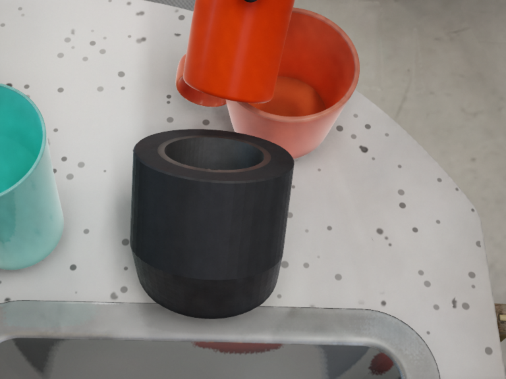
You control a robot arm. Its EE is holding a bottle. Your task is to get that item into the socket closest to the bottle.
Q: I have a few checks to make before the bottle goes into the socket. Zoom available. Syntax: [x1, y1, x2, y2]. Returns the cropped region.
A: [50, 0, 310, 260]
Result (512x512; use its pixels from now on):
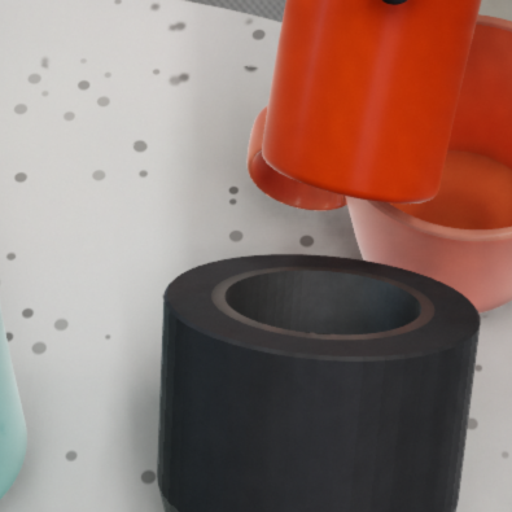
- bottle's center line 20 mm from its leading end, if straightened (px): [357, 70]

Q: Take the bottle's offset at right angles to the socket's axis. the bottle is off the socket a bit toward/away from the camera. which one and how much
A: away, 16.8 mm

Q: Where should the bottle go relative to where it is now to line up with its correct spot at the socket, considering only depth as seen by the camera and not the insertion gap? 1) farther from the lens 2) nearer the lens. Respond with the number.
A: 2
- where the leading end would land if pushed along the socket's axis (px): [340, 274]

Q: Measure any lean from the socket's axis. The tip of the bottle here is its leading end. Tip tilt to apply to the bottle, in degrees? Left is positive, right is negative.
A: -8°
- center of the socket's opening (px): [323, 300]

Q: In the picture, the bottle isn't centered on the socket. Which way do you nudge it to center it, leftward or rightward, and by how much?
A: Leftward, 2.7 mm

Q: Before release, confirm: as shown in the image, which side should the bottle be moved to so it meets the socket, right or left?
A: Left
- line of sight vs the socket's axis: 71 deg
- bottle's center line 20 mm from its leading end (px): [372, 72]

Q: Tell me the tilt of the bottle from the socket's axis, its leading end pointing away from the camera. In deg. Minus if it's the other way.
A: -1
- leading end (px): [348, 177]
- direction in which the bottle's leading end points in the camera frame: [-0.23, 0.91, 0.33]
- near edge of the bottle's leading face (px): [347, 198]
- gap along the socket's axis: 19.0 mm
